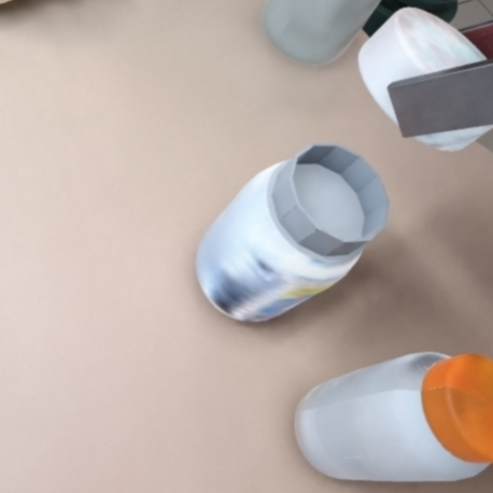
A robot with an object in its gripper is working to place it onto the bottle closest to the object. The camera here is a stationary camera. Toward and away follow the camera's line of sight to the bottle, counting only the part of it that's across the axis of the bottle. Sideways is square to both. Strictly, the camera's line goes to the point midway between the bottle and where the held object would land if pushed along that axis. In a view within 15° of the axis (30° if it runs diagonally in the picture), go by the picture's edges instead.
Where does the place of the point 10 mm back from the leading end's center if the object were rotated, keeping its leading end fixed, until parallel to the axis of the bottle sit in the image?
(430, 78)
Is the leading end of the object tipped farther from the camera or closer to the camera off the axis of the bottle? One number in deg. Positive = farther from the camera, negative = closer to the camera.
-12
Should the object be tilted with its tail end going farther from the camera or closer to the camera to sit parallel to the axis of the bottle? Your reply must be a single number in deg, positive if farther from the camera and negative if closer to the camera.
-12
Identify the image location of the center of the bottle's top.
(340, 190)
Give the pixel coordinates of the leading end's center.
(412, 95)
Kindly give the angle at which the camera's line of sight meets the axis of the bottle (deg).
43
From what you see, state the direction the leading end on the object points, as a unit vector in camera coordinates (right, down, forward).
[-0.46, 0.56, 0.69]
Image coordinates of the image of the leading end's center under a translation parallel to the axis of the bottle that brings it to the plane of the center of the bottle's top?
(352, 149)
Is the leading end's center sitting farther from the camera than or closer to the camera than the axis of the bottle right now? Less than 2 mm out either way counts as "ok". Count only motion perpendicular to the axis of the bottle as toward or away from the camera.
Farther
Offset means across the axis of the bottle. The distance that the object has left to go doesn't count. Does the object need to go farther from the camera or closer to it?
Closer to the camera, by 21.2 mm.
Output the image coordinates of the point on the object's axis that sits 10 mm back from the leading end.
(433, 77)
